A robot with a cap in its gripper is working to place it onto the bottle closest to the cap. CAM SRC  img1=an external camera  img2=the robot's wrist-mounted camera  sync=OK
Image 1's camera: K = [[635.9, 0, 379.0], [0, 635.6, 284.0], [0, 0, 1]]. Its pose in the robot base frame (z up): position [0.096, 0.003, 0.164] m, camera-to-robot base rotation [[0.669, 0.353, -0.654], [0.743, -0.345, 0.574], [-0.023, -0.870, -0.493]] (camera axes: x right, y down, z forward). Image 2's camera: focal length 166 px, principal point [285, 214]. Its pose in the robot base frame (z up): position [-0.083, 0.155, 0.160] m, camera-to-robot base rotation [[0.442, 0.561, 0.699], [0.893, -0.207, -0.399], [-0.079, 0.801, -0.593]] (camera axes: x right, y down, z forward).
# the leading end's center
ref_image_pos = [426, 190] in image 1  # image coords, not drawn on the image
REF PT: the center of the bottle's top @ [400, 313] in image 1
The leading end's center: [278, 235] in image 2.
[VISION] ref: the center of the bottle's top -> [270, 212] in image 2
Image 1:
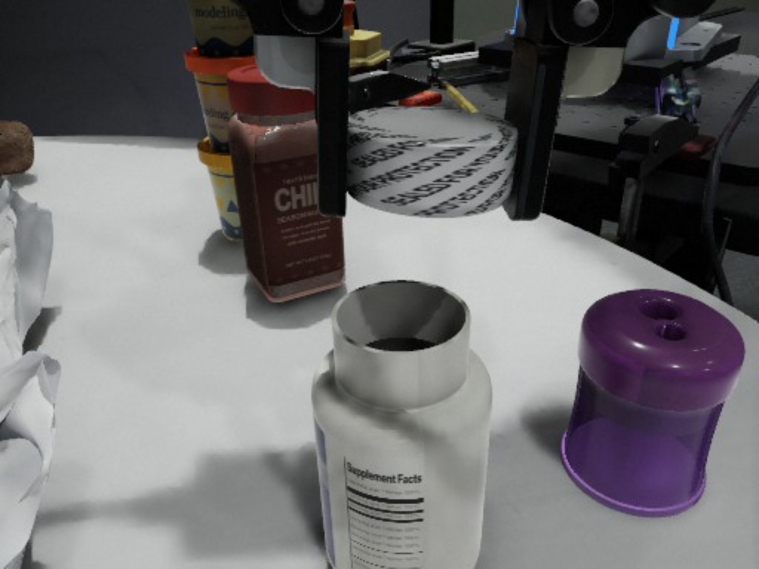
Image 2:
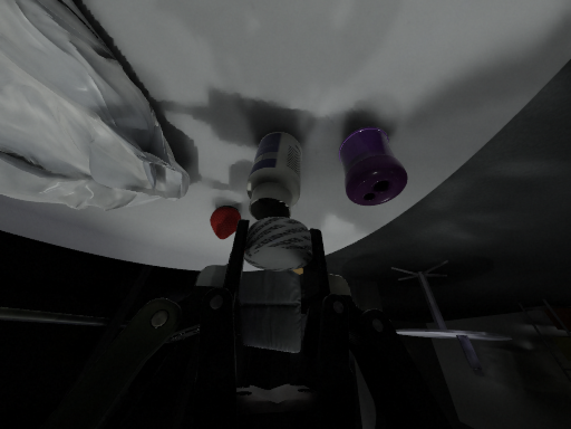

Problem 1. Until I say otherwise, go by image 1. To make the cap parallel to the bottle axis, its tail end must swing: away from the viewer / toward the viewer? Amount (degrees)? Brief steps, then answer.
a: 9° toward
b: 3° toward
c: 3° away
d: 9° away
If it were straight, the cap would be seen about 69° from end-on
It's seen about 72° from end-on
Its tail end leans 72 - 69 = 3° away from the viewer, so its leading end points toward the viewer
=> b
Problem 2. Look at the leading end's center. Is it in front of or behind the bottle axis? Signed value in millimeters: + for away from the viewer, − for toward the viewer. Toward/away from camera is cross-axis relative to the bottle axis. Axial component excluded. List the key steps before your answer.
Image 1: leading end at [426, 190], bottle at [400, 313]
Image 2: leading end at [278, 235], bottle at [270, 212]
Let g be the gap along the axis, d the offset away from image 1's camera, and s the offset to the right in image 1
s ≈ 6.0 mm
In image 1 it looks 29.5 mm out along the axis: 0.85 g + 0.53 d - 0.01 s = 29.5
In image 2 it looks 13.3 mm out along the axis: 0.8 g - 0.59 d + 0.09 s = 13.3
Solving: g = 26.2 mm, d = 13.8 mm
=> 13.8
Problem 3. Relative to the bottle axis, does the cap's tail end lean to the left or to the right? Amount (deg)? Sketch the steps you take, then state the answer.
Leading end at [426, 190]
10 mm back along its center line: [429, 149]
If it were straight, that would be at [426, 149]
The difference has a component of 2.5 px to the right
At about 4.32 px/mm, that's 2.5 / 4.32 = 0.6 mm
Its tail end leans asin(0.6 / 10) = 3° that way, so its leading end points to the left
=> Right, 3°
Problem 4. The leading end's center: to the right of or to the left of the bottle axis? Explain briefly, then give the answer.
Leading end at [426, 190], bottle at [400, 313]
Gap along the axis ≈ 26.1 mm
Pushed straight on, it lands at [424, 285]
Its miss has a component of 23.9 px to the right
Scale that way ≈ 4.0 px/mm
Offset = 23.9 / 4.0 = 6.0 mm
=> Right
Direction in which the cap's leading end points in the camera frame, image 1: [-0.04, 0.89, 0.44]
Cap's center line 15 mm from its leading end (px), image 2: [278, 257]
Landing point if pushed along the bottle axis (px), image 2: [282, 203]
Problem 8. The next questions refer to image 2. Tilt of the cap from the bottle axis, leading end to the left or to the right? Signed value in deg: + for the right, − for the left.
-4
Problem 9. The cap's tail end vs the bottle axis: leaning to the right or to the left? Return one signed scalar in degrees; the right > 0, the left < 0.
4
